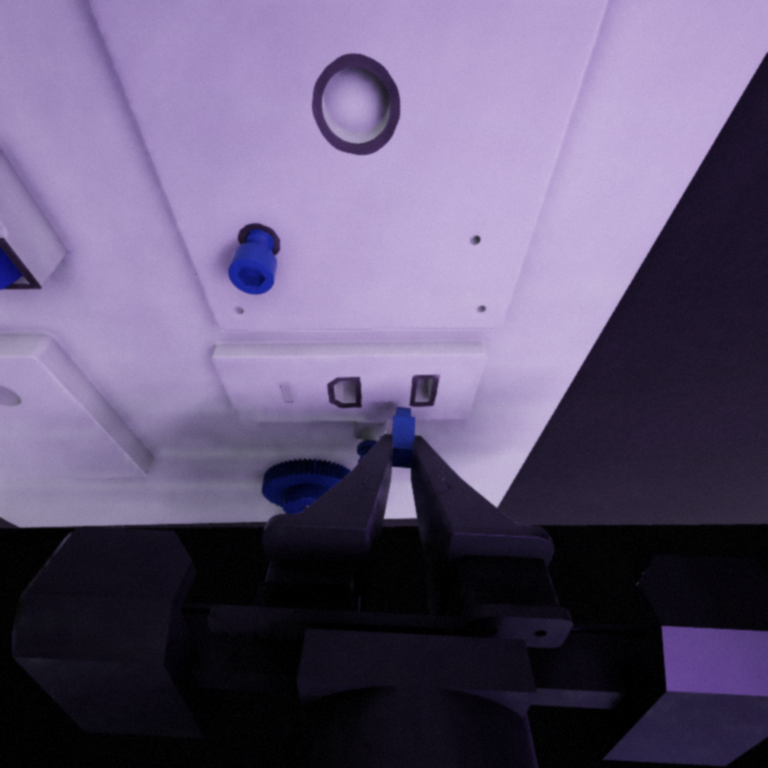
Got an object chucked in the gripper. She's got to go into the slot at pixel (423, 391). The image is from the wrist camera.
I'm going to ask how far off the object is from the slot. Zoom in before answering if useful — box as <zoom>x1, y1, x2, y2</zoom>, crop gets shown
<zoom>340, 340, 510, 510</zoom>
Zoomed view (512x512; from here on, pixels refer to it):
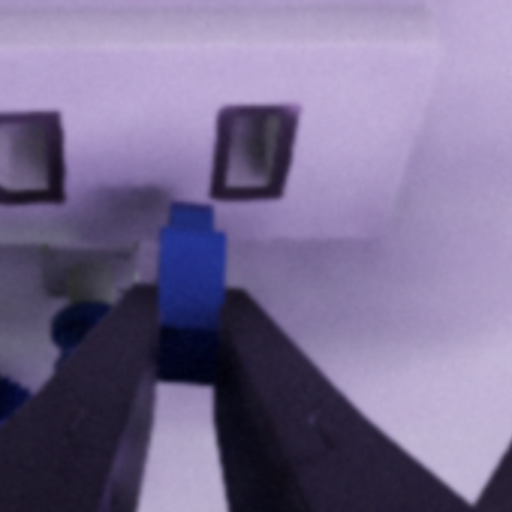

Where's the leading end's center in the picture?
(185, 253)

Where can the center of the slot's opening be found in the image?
(252, 155)

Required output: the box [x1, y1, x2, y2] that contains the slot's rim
[224, 115, 283, 191]

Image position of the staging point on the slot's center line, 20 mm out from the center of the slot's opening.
(265, 263)

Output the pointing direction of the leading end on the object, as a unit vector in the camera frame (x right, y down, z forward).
[0.03, -0.47, 0.88]

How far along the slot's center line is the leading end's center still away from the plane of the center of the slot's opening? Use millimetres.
11.1 mm

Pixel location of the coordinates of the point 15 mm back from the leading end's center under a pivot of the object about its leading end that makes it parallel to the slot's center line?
(191, 337)

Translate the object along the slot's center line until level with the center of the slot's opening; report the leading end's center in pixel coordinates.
(182, 195)

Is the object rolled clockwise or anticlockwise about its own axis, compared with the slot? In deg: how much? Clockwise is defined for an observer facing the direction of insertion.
3° clockwise

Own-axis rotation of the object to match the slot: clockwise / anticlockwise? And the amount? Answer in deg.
3° anticlockwise

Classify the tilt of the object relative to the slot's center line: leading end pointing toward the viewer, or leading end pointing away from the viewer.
Away

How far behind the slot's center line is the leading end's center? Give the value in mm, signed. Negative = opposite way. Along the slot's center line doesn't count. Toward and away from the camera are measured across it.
9.3
